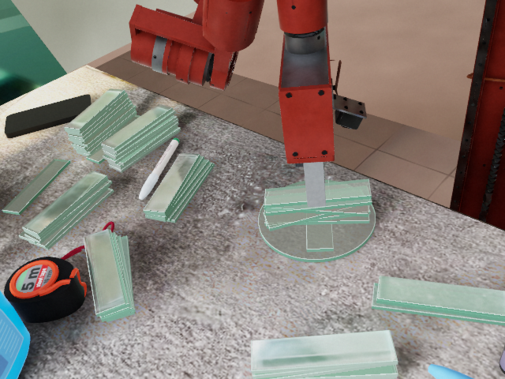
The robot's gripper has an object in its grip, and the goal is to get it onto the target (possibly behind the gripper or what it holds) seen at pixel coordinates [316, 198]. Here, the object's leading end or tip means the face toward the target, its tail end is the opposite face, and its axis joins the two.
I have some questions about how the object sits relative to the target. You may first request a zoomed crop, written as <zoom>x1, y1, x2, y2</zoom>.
<zoom>200, 70, 390, 260</zoom>
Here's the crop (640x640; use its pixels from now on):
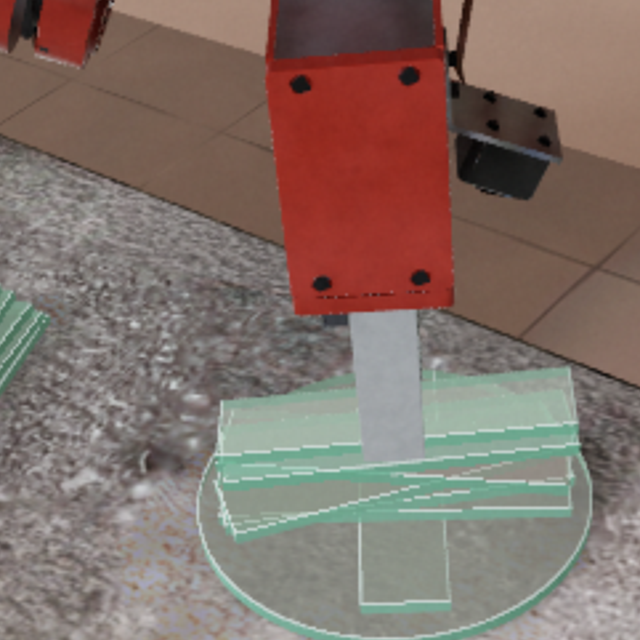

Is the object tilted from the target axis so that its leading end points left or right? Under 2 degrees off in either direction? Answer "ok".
right

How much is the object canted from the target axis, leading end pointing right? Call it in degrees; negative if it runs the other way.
4

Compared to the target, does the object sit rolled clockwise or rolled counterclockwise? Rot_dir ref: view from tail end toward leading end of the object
clockwise

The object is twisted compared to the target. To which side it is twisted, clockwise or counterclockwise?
Clockwise
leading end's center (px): (394, 421)
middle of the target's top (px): (394, 434)
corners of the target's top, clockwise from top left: (218, 425), (563, 387), (580, 444), (221, 482)
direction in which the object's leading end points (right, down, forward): [0.20, 0.76, 0.62]
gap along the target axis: 6.3 mm
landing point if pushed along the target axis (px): (394, 434)
